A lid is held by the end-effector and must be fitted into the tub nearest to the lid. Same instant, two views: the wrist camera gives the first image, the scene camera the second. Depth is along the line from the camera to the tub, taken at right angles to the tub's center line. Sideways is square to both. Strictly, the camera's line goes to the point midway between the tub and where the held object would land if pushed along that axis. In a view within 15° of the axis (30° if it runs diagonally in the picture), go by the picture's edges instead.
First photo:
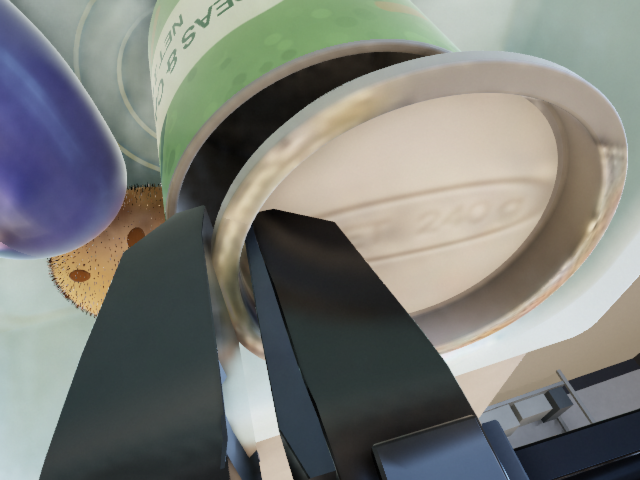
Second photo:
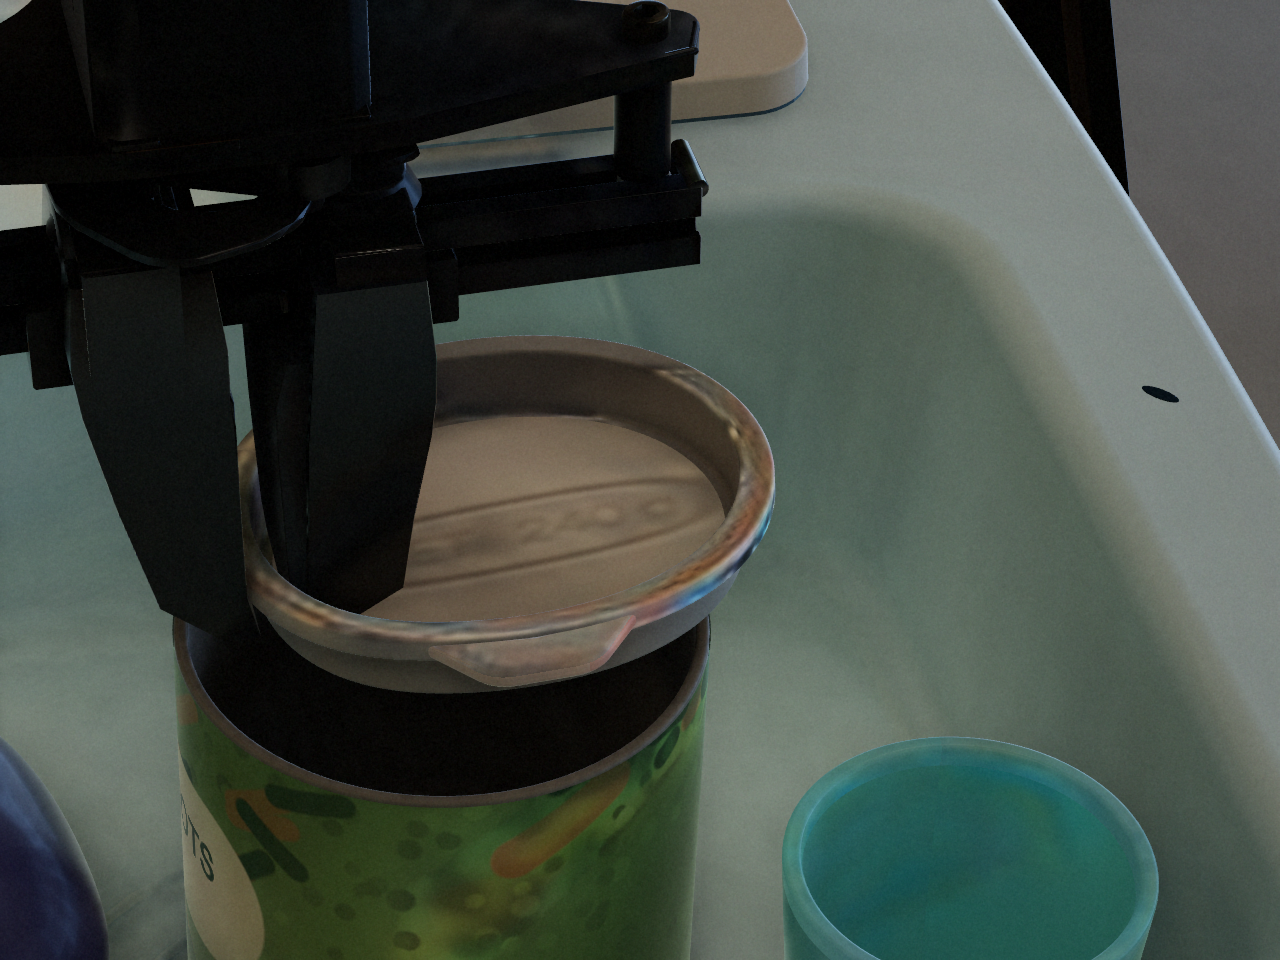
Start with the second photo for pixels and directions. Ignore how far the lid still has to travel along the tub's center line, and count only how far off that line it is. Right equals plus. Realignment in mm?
-6 mm

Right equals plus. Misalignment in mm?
6 mm

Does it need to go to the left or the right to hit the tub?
left

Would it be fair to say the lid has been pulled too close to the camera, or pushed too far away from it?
pushed

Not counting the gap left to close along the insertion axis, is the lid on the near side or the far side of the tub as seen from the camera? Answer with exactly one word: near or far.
far

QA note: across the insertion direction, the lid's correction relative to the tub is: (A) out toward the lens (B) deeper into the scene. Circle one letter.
A

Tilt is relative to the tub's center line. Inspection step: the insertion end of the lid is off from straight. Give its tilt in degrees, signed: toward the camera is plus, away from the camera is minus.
5°

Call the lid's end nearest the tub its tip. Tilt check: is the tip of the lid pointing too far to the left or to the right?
right

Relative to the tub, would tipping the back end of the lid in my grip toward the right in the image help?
Yes
